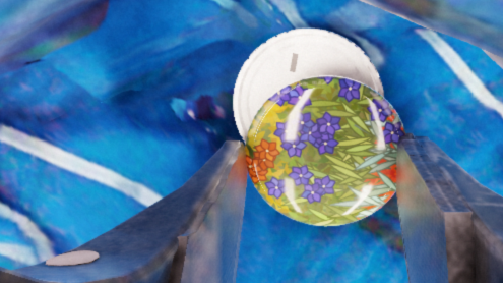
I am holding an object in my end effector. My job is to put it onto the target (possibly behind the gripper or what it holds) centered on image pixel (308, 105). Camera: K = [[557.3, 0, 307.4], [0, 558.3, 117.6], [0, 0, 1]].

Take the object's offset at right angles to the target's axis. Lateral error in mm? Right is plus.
5.1 mm

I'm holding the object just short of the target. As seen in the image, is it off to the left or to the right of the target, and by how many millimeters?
To the right, 5.1 mm

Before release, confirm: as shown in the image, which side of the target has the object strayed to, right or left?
Right

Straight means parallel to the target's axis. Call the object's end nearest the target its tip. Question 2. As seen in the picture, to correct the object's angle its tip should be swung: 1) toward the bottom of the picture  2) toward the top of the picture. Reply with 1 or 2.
1

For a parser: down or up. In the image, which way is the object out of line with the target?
down

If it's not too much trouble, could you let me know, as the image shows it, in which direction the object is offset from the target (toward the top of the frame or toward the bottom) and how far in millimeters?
Toward the bottom of the frame, 11.9 mm
